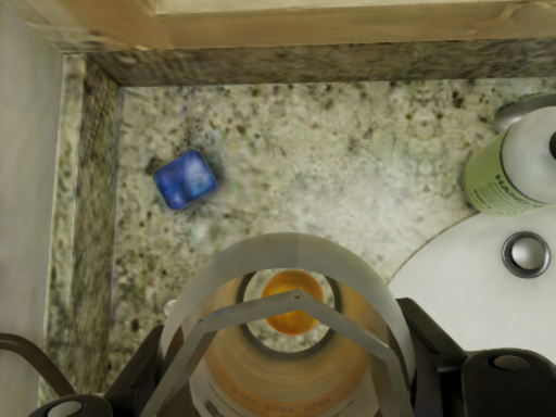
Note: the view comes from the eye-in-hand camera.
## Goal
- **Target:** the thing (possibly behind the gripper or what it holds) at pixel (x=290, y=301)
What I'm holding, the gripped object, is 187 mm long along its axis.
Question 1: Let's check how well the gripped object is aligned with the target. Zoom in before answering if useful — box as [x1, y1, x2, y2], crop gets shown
[200, 220, 370, 390]
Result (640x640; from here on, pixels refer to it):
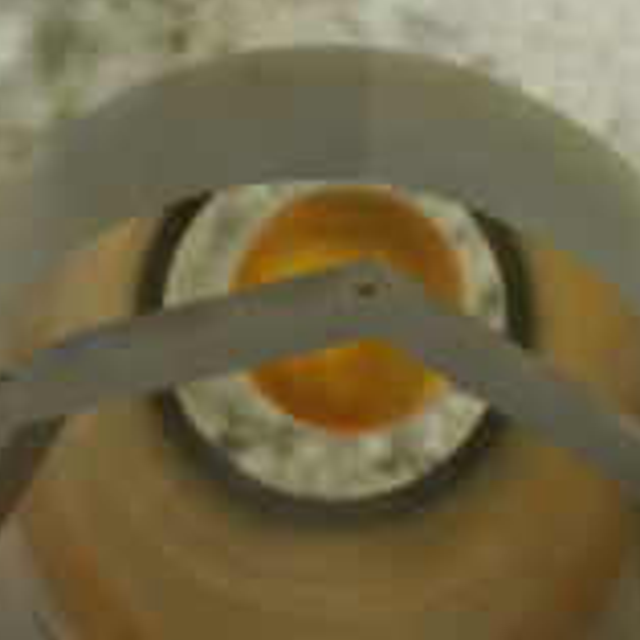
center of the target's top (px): (342, 307)
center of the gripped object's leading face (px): (334, 320)
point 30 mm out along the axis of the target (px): (328, 321)
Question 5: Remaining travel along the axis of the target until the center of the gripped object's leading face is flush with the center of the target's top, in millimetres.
Unclear when looking along the axis: about 6 to 33 mm. A look from the side would help.
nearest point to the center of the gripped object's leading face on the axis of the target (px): (333, 316)
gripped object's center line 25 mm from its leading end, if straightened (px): (321, 334)
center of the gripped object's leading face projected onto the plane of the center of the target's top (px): (342, 312)
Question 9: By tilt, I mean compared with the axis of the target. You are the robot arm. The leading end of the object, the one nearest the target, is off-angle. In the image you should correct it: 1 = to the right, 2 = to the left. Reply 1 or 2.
1
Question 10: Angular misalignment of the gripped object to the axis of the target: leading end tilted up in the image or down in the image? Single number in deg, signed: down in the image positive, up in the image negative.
-1
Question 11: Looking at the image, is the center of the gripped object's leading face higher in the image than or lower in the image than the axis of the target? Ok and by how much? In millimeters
1 mm lower
